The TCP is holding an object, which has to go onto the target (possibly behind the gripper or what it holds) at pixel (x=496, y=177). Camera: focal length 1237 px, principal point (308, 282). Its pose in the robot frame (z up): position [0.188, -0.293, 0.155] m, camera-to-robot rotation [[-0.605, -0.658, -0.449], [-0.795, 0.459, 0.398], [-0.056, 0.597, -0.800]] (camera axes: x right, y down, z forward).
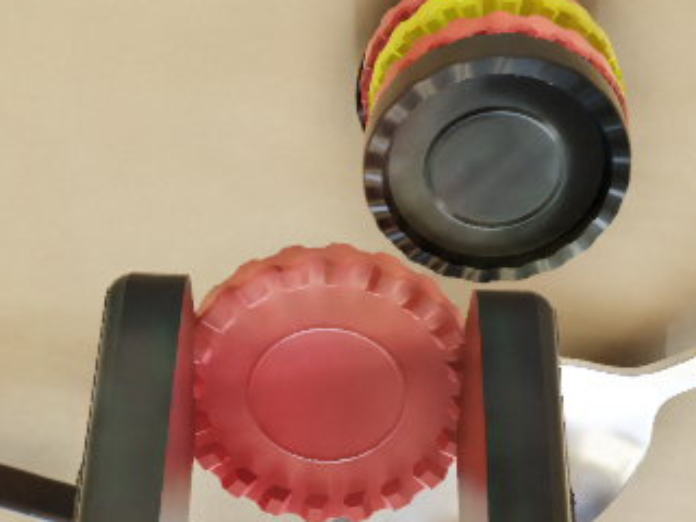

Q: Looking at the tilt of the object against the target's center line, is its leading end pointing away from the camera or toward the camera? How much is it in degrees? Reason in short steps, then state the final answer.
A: Leading end at (327, 375)
10 mm back along its center line: (325, 428)
If it were straight, that would be at (323, 441)
The difference has a component of 11.9 px toward the camera
At about 7.34 px/mm, that's 11.9 / 7.34 = 1.6 mm
Its back end leans asin(1.6 / 10) = 9° that way, so its leading end points away from the camera
Answer: away, 9 deg
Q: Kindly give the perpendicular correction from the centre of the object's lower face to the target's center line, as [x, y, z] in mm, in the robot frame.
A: [-4.1, -20.5, 0.0]
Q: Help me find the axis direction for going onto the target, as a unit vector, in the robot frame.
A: [0.00, 0.00, -1.00]
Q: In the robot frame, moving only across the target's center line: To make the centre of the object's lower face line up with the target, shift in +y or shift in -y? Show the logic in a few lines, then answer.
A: Move right ≈ 19.3 mm, along [-0.55, -0.84, 0.00]
Move away from the camera ≈ -7.8 mm, along [-0.84, 0.55, 0.00]
y: 19.3 × -0.84 + -7.8 × 0.55 = -20.5 mm
Answer: -y
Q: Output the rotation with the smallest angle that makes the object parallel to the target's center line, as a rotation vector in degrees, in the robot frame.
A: [-7, -7, 0]
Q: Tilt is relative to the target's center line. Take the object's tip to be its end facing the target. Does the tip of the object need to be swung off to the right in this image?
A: Yes.
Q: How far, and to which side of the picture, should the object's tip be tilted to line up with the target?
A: 2° to the right
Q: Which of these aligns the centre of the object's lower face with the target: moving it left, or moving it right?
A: right
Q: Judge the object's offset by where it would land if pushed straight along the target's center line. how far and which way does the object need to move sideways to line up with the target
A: 19.3 mm right
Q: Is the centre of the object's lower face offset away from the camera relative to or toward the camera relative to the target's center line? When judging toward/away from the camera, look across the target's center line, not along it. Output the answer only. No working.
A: away
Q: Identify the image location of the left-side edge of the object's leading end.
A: (178, 381)
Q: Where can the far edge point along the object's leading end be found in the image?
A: (335, 496)
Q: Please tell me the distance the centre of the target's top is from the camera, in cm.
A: 14.9 cm
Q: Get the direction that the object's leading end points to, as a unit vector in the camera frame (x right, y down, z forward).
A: [0.03, -0.46, 0.89]
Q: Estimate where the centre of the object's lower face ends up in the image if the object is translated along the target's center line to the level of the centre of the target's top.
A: (336, 236)
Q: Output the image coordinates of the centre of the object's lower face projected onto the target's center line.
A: (512, 314)
